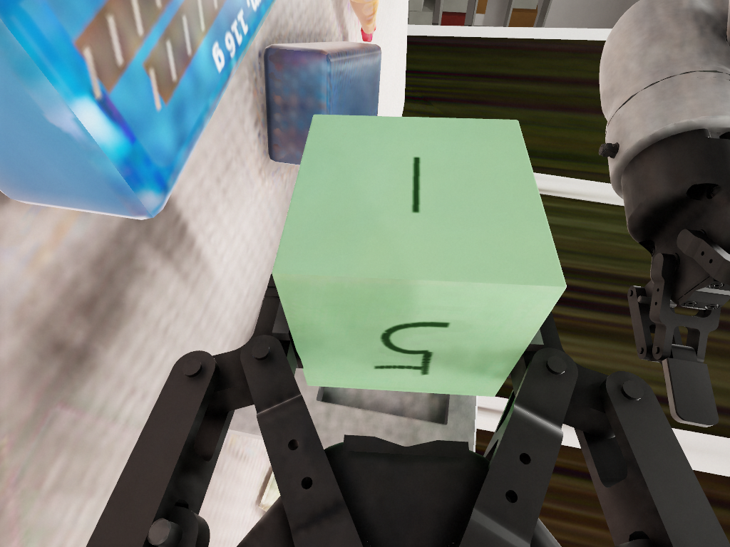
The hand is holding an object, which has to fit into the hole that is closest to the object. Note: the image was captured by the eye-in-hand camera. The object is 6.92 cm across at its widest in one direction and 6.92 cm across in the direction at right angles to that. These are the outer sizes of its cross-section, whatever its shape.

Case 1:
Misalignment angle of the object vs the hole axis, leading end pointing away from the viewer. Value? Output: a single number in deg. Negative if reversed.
-8
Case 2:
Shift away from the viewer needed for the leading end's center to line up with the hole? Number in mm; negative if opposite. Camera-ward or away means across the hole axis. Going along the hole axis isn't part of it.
+6.6
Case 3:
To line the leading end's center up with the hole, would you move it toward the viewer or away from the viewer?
Away
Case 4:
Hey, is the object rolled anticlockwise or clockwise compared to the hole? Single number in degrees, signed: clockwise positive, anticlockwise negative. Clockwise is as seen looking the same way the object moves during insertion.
-7
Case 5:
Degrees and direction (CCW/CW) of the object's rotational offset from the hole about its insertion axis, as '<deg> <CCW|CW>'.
7 CCW
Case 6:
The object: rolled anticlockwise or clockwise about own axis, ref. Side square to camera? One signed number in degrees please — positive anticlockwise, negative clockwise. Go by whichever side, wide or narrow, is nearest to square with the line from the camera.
+5
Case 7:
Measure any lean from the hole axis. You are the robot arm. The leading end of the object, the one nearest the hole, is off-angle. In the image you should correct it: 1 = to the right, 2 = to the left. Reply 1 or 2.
1
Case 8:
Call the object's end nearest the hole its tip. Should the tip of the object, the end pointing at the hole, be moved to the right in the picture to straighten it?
Yes
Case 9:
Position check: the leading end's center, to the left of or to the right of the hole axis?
Right
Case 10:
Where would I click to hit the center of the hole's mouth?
x=390, y=349
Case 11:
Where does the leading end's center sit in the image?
x=401, y=312
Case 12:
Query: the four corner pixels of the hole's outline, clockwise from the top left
x=343, y=287, x=457, y=303, x=447, y=425, x=315, y=400
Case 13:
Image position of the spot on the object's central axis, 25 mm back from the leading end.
x=405, y=276
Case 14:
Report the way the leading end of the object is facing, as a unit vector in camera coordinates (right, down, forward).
[0.01, 0.61, 0.79]
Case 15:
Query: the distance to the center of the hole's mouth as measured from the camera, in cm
23.5 cm
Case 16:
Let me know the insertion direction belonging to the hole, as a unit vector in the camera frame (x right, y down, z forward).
[0.05, 0.50, 0.86]
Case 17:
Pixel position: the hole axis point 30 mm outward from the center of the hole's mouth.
x=390, y=329
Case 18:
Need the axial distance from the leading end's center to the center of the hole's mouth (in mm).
65.8 mm
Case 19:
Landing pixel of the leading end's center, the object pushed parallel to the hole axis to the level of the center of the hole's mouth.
x=398, y=361
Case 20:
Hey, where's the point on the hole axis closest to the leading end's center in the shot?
x=390, y=297
